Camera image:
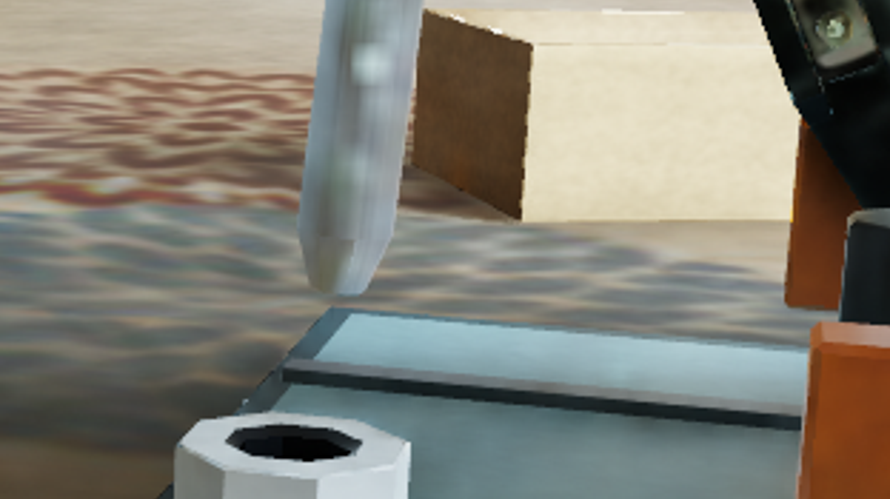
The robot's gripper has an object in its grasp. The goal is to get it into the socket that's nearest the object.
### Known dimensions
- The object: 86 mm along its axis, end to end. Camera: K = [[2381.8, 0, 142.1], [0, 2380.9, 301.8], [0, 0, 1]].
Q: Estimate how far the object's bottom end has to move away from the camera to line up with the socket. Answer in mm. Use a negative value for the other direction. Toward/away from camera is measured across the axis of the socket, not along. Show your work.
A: Lower end at (337,290), socket at (293,442)
Gap along the axis ≈ 15.3 mm
Pushed straight in, it lands at (329,439)
Its miss has a component of 4.1 px away from the camera
Scale that way ≈ 2.68 px/mm
Offset = 4.1 / 2.68 = 1.5 mm
Final answer: -1.5
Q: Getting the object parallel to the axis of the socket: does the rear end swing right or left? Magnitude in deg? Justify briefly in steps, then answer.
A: Lower end at (337,290)
20 mm back along its center line: (363,89)
If it were straight, that would be at (347,88)
The difference has a component of 15.9 px right
At about 10.35 px/mm, that's 15.9 / 10.35 = 1.5 mm
Its rear end leans asin(1.5 / 20) = 4° that way, so its lower end points left
Final answer: Left, 4 degrees
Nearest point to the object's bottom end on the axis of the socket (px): (301,291)
